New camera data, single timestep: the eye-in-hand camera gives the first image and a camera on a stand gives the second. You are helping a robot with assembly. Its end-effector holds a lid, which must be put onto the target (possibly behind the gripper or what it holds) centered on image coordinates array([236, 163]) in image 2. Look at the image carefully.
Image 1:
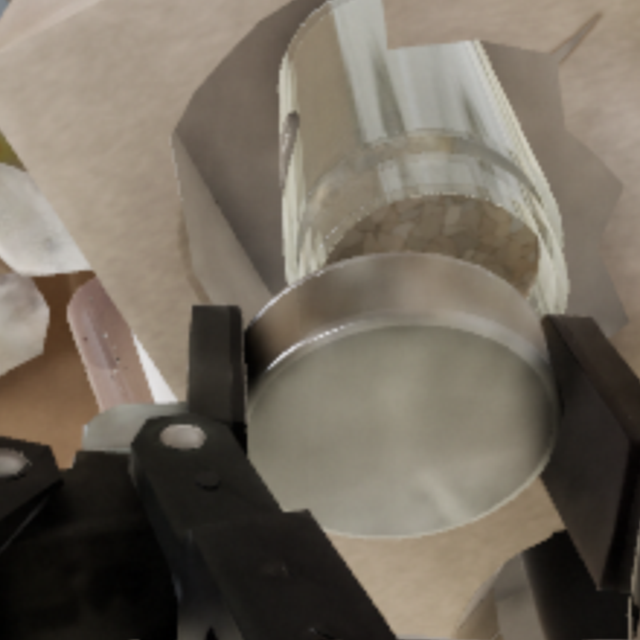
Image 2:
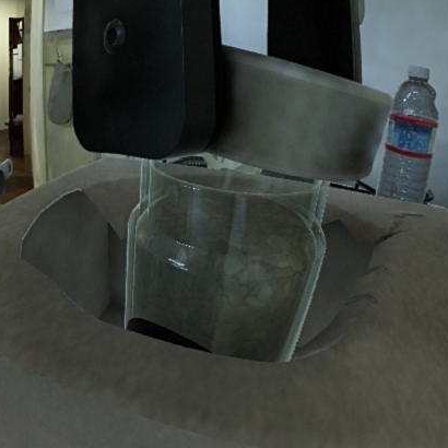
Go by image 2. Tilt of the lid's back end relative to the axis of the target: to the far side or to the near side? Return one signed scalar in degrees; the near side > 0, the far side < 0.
3.2

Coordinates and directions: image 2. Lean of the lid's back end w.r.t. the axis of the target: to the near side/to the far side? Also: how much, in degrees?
3.2° to the near side

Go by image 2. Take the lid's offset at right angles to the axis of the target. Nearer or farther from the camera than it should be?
nearer

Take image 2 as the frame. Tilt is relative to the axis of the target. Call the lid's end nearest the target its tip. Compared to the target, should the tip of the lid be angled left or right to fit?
Right.

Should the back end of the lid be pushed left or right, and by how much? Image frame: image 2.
Left, 8.7°
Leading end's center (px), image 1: (387,373)
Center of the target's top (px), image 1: (433,303)
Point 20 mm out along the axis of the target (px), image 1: (452,381)
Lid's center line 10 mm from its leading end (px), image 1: (395,423)
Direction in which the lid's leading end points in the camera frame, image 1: [-0.01, -0.66, 0.76]
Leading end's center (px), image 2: (248,127)
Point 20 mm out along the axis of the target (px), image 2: (246,65)
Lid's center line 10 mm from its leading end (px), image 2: (262,72)
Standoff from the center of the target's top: 9.0 mm
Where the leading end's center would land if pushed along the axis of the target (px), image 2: (242,177)
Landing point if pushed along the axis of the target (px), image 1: (381,339)

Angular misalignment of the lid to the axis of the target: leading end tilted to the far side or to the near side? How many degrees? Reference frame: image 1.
9.3° to the near side

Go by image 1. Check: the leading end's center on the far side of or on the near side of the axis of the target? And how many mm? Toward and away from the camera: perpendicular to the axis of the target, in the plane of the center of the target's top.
4.4 mm to the far side

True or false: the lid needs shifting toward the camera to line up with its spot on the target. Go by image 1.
True
